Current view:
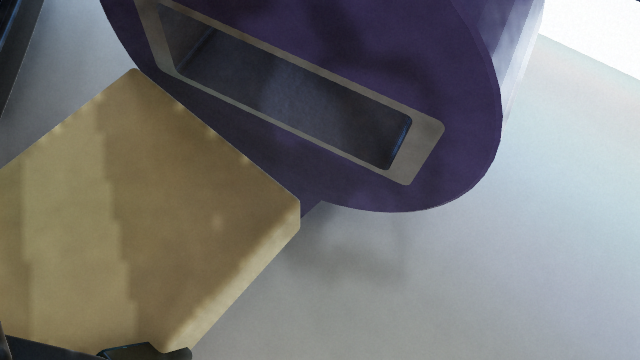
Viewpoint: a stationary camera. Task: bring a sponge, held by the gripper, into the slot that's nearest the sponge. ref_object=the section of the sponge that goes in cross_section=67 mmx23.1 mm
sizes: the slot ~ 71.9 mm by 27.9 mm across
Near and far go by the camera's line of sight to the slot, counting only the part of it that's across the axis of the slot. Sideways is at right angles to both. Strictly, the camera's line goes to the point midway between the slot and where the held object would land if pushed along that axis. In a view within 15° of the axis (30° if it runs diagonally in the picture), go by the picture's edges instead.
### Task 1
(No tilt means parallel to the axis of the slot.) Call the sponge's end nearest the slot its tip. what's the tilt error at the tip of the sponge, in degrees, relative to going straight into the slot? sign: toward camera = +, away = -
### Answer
+8°
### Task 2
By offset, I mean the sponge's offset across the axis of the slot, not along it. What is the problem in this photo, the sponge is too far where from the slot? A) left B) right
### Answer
A
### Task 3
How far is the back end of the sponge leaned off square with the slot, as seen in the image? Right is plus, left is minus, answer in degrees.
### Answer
-11°
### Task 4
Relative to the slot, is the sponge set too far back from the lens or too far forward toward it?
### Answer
Too far back from the lens, 23.8 mm.
